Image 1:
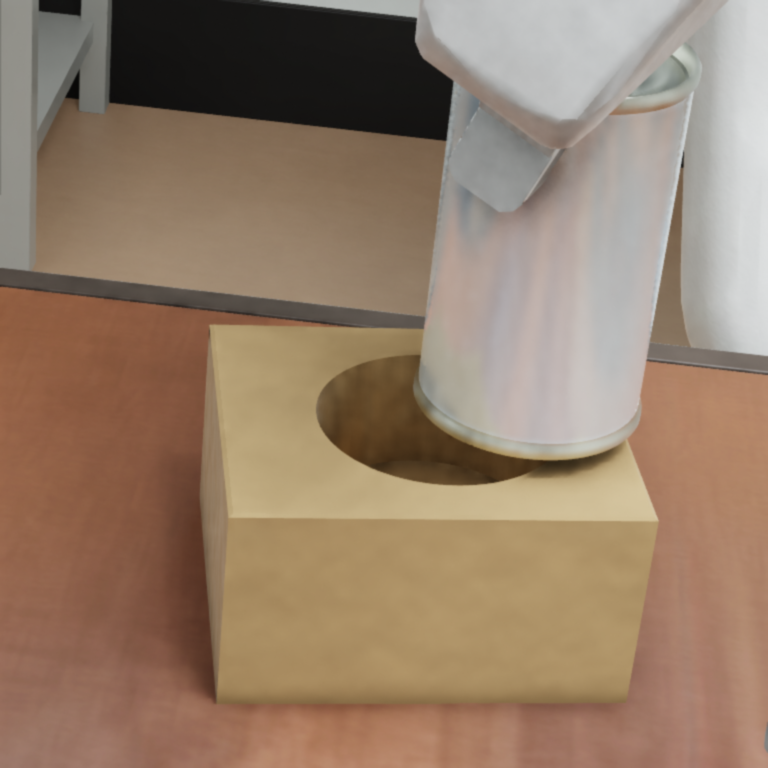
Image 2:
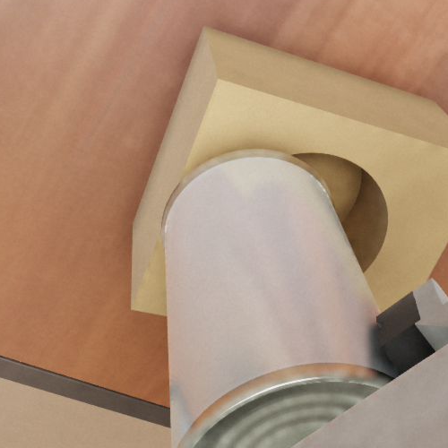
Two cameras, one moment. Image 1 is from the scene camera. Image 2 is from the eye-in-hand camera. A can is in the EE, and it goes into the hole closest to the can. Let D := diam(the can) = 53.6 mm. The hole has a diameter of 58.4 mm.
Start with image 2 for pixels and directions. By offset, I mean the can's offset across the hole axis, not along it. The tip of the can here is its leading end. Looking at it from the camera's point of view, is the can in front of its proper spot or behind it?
front

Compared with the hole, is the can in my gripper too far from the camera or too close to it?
It's too close to the camera.
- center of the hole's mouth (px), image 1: (439, 417)
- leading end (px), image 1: (526, 400)
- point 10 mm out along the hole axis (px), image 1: (444, 380)
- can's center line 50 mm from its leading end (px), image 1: (554, 209)
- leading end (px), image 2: (249, 225)
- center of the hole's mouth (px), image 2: (301, 232)
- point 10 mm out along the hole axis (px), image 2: (308, 250)
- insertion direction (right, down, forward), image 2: [-0.18, -0.42, 0.89]
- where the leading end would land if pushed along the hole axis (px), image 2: (246, 214)
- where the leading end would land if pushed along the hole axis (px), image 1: (523, 422)
